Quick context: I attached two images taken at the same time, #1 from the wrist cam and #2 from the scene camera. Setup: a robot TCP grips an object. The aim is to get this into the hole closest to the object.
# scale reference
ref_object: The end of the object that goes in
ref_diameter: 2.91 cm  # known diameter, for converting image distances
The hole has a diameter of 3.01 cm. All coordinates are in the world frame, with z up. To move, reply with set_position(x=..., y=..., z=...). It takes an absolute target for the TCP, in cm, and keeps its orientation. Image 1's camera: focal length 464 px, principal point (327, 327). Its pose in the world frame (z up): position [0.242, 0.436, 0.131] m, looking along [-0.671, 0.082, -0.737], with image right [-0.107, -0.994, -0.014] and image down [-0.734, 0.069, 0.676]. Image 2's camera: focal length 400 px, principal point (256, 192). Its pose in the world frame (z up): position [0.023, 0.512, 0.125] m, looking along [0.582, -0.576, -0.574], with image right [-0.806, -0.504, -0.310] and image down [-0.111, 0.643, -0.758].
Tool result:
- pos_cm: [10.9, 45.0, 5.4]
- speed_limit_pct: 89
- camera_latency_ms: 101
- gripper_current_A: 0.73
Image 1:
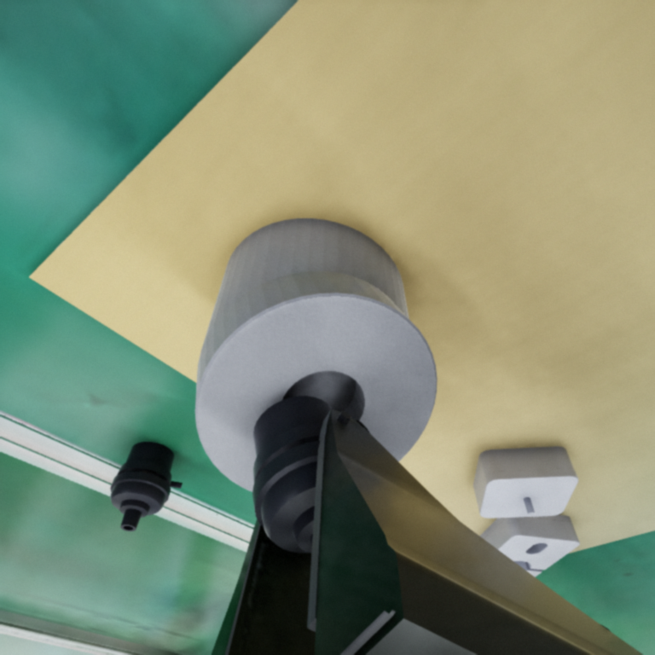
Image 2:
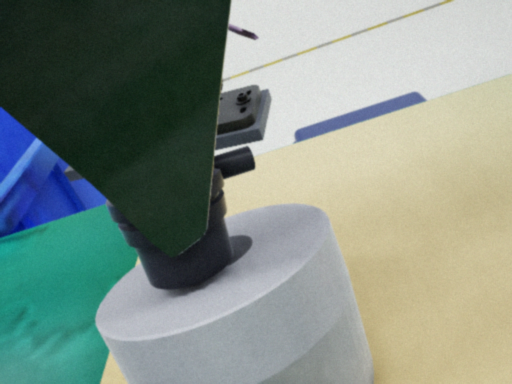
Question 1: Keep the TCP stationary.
set_position(x=10.9, y=45.0, z=5.4)
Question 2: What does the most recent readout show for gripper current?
0.73 A
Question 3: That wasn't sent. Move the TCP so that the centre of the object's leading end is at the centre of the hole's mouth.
set_position(x=11.0, y=44.1, z=4.7)
